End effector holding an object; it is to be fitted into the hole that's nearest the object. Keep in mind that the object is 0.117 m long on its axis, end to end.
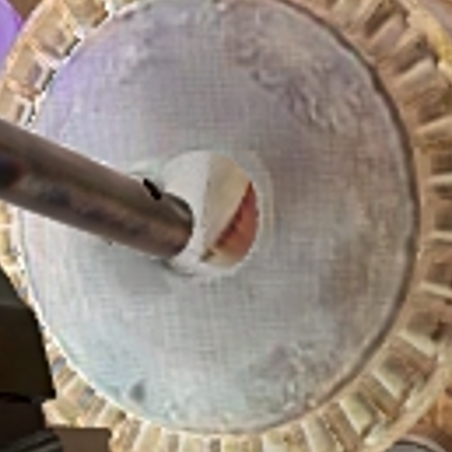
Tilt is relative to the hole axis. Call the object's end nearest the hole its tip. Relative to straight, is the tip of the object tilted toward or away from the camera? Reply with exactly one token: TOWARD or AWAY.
TOWARD

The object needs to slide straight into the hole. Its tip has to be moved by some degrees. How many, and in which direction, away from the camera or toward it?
5.8 degrees, away from the camera.

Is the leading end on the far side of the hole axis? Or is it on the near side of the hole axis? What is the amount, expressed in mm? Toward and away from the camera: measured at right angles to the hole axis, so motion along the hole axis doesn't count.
Far side, 6 mm

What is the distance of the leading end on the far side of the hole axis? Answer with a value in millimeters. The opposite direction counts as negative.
6

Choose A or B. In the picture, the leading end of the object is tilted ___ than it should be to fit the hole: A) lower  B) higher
A
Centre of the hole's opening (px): (200, 214)
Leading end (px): (168, 228)
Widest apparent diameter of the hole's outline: 129 px
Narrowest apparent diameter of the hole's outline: 114 px
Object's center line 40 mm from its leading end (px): (45, 178)
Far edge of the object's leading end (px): (141, 234)
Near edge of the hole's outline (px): (258, 203)
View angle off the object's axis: 38.1°
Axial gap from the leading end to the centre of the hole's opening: 4 mm
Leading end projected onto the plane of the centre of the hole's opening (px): (176, 226)
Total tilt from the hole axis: 20.1°
